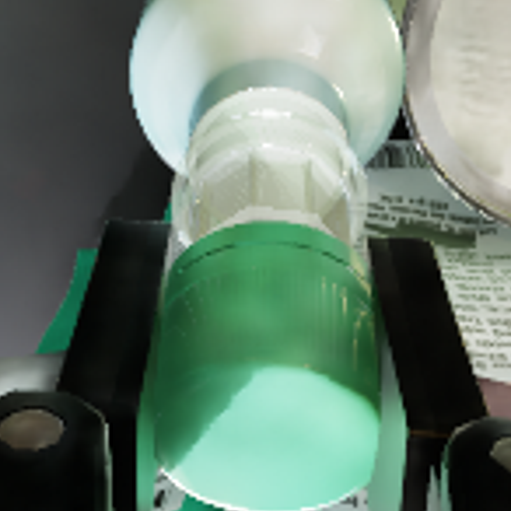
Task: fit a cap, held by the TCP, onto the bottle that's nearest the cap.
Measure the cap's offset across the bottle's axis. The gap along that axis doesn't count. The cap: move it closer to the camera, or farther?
Farther
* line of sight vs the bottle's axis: 31°
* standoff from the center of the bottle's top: 8 mm

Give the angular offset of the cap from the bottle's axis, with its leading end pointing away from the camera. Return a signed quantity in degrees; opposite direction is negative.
-12

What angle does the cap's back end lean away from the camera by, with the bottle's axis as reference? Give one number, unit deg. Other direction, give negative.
12
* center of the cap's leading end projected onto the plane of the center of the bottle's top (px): [270, 267]
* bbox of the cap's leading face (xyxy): [162, 220, 380, 375]
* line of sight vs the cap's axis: 45°
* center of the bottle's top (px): [270, 278]
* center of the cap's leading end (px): [270, 302]
